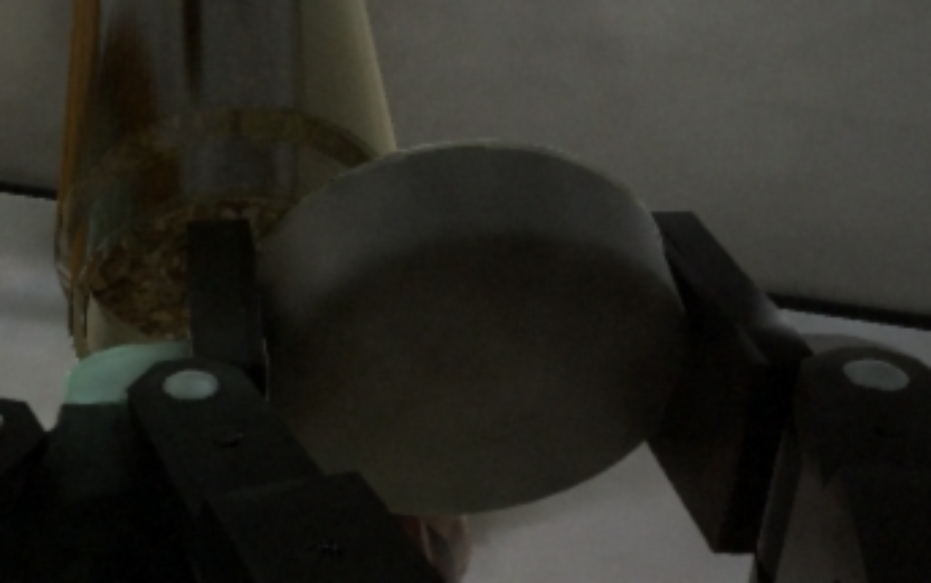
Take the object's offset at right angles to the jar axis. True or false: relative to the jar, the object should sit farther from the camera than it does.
True
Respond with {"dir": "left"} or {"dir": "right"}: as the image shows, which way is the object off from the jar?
{"dir": "right"}
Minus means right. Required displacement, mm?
23.4 mm
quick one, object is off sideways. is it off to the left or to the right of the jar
to the right
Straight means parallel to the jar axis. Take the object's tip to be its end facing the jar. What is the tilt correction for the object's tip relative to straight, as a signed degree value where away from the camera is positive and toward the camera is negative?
+4°
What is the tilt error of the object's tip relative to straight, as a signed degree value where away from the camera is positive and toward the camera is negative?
-4°
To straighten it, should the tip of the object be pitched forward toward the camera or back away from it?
The tip should be pitched back away from the camera.
